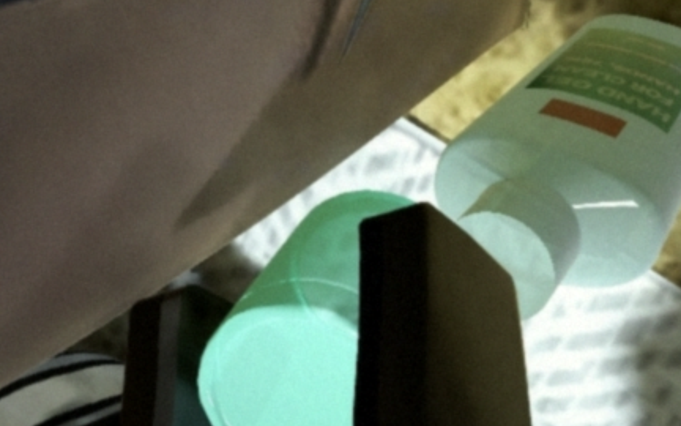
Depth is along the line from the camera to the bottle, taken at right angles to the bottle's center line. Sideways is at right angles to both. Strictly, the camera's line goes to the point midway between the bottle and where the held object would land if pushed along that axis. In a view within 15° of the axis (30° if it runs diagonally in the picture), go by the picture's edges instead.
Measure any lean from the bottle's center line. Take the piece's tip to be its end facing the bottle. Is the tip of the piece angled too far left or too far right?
Too far left
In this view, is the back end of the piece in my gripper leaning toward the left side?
No
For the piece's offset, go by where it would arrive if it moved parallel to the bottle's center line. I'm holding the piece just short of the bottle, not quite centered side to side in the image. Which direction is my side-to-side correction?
Rightward.
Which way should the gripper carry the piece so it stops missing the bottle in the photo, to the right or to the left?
It should carry it to the right.
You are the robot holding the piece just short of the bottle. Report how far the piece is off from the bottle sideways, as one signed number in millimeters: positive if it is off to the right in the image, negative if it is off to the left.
-10.8 mm
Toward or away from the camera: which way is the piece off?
Toward the camera
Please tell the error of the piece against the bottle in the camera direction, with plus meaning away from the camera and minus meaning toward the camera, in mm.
-8.1 mm
